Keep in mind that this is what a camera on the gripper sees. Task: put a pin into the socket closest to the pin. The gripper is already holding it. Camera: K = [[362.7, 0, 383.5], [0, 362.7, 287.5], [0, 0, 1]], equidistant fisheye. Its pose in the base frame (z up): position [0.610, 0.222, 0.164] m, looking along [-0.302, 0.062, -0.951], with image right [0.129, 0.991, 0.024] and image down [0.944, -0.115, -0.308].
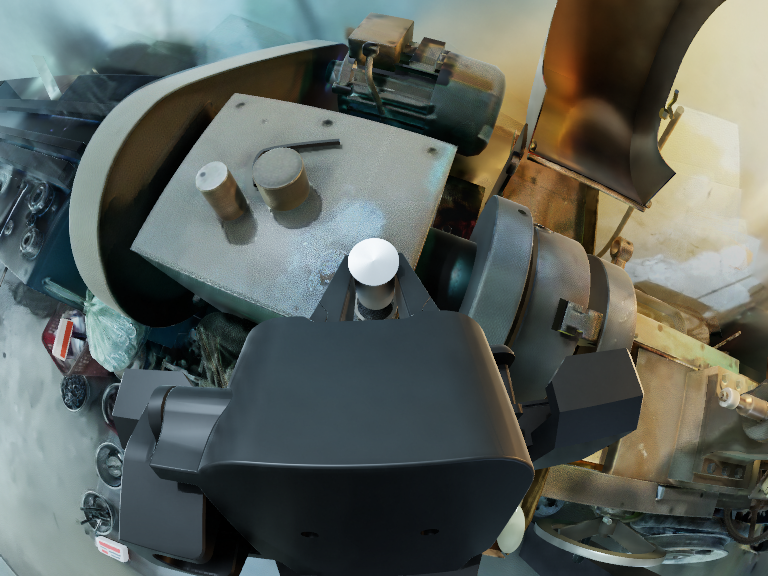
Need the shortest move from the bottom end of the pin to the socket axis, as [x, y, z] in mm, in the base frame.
[5.0, -0.9, 0.0]
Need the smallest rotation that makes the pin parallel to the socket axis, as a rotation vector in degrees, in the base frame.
[-1, 0, 0]
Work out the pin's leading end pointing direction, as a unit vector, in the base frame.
[0.00, 0.02, -1.00]
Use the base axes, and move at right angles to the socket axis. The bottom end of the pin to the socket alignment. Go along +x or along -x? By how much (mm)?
5.0 mm +x
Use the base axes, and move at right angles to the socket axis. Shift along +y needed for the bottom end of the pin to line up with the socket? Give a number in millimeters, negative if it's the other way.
-0.9
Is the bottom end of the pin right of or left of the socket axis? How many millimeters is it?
0.2 mm right
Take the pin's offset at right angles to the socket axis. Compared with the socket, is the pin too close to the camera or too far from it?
Too far
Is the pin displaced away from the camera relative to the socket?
Yes
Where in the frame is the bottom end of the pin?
(375, 292)
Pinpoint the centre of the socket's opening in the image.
(375, 303)
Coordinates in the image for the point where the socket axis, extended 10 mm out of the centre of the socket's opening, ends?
(375, 297)
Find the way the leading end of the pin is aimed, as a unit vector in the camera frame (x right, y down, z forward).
[0.00, 0.30, 0.95]
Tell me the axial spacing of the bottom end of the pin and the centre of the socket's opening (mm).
3.3
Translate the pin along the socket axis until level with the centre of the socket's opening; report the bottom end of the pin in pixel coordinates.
(375, 294)
